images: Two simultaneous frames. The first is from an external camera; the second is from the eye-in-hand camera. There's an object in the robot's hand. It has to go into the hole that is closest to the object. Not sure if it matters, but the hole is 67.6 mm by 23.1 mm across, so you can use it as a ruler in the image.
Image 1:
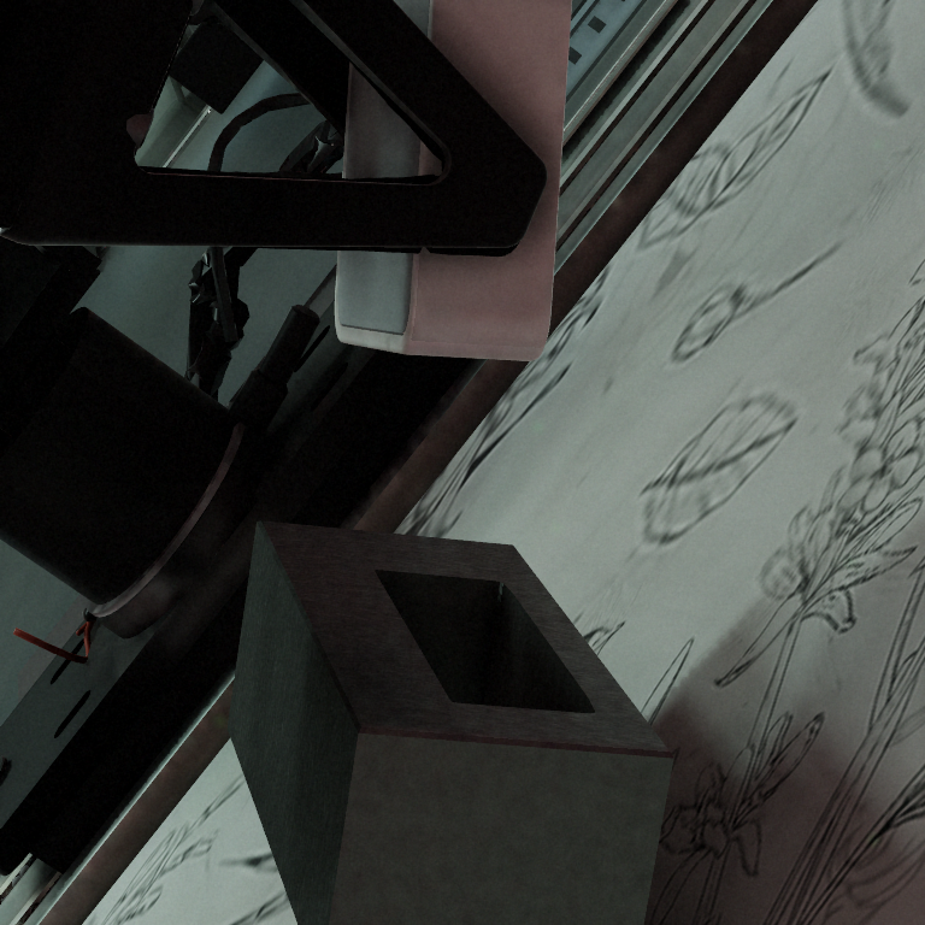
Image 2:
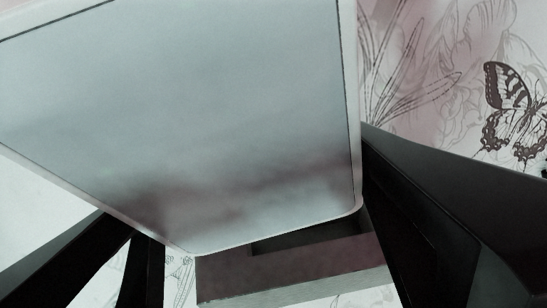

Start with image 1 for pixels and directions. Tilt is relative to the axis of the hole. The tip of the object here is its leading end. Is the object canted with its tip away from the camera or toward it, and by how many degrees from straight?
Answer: Tip toward the camera, 10°
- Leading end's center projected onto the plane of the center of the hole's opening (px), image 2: [275, 248]
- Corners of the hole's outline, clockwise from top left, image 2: [241, 214], [366, 189], [383, 229], [247, 257]
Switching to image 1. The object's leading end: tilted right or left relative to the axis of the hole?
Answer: Right
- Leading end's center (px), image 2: [269, 209]
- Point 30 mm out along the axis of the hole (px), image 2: [312, 192]
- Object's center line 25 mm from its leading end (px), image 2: [250, 181]
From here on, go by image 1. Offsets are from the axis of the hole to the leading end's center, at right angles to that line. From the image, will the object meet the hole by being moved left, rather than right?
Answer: No
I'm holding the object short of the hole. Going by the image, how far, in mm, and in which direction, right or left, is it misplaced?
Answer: 15 mm, left
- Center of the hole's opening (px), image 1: [479, 637]
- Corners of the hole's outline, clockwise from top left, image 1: [373, 569], [504, 581], [600, 714], [451, 702]
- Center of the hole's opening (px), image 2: [310, 221]
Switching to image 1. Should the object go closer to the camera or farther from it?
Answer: Closer
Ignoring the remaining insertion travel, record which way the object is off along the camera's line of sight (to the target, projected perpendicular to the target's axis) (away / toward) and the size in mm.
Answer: Away, 17 mm
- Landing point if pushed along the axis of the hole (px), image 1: [395, 594]
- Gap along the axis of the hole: 41 mm
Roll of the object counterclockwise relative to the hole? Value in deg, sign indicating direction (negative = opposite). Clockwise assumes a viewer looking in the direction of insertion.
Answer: 0
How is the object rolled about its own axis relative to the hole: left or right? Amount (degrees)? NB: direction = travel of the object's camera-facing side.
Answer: 0 deg
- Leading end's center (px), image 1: [433, 351]
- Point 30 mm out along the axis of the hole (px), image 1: [509, 457]
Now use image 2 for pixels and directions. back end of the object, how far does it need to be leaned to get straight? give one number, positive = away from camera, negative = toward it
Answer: +5°
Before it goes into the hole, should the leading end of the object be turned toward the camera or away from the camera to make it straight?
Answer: toward
